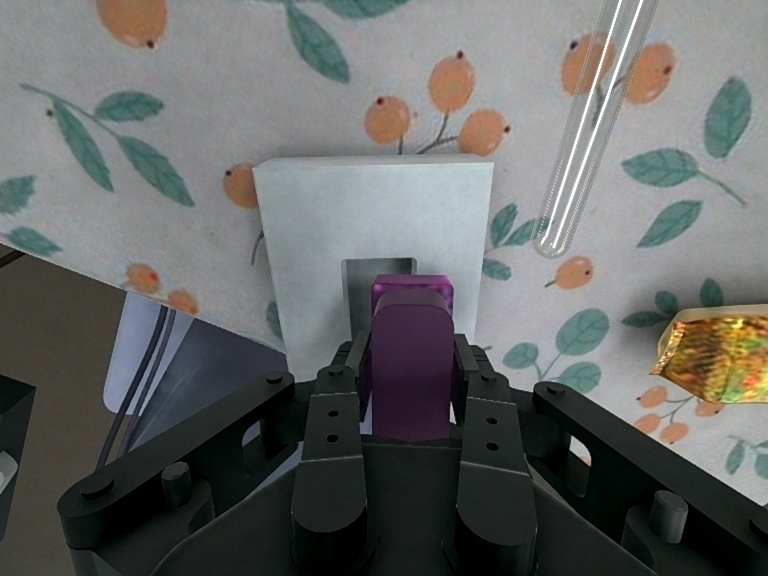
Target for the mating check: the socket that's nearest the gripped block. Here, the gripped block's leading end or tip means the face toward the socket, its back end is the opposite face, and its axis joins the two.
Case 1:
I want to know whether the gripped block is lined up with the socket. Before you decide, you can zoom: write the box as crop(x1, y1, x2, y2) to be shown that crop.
crop(200, 220, 510, 530)
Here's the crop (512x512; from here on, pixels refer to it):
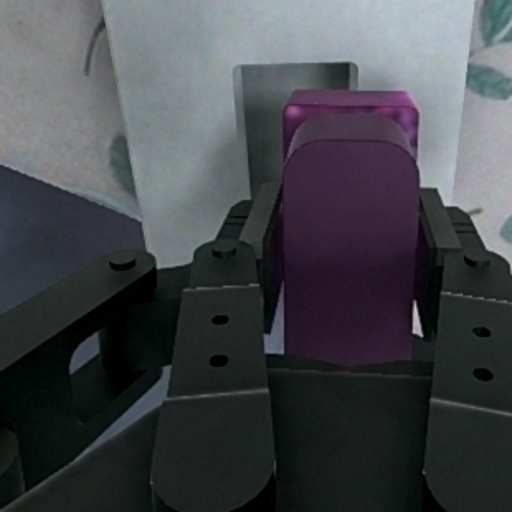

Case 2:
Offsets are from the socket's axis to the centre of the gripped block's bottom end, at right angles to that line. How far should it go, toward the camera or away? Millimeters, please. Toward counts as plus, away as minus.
+4 mm

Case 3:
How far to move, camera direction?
4 mm toward the camera.

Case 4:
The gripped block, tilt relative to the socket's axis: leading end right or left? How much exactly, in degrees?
right, 3.9 deg

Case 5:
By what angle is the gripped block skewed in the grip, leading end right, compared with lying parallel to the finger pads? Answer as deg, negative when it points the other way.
-0.6

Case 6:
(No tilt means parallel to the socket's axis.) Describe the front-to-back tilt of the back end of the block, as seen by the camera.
Leaning toward the camera

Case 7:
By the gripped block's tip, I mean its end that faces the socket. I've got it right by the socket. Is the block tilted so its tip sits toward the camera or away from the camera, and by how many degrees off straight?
Tip away from the camera, 13.4°

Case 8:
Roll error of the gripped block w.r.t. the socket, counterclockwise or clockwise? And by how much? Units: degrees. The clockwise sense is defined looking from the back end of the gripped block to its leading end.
clockwise, 0.9 deg

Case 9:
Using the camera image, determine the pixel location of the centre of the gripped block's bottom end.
(347, 200)

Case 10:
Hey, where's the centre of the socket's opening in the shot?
(297, 165)

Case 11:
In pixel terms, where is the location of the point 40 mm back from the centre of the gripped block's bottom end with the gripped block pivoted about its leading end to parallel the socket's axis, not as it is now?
(363, 307)

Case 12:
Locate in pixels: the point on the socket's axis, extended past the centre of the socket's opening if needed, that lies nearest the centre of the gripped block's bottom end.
(298, 193)

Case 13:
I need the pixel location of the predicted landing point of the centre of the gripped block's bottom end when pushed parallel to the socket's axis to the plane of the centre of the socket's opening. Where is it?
(343, 172)
